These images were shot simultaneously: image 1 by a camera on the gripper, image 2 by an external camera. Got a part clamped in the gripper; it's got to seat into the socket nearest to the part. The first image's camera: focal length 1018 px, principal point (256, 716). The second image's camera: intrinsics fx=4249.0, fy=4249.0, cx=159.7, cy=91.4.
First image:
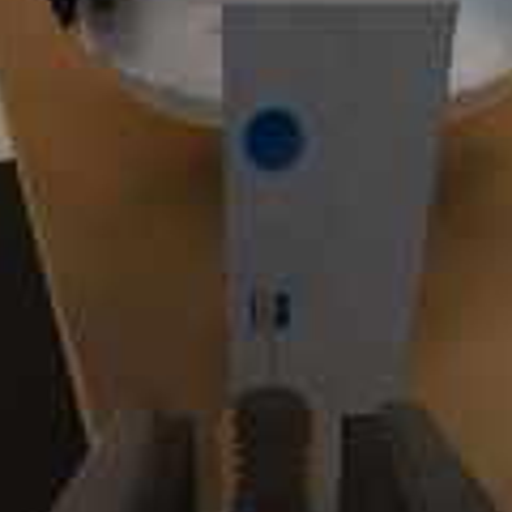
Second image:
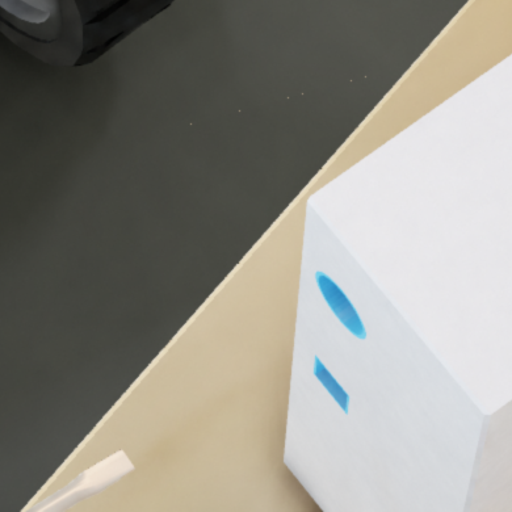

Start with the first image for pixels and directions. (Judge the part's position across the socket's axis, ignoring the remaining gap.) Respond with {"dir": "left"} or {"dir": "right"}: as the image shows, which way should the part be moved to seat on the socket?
{"dir": "right"}
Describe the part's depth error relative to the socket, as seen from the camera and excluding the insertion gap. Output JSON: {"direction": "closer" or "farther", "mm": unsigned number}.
{"direction": "farther", "mm": 8.1}
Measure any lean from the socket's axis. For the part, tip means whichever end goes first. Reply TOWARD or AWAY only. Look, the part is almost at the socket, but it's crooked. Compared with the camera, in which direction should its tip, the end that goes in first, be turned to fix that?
TOWARD
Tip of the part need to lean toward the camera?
Yes
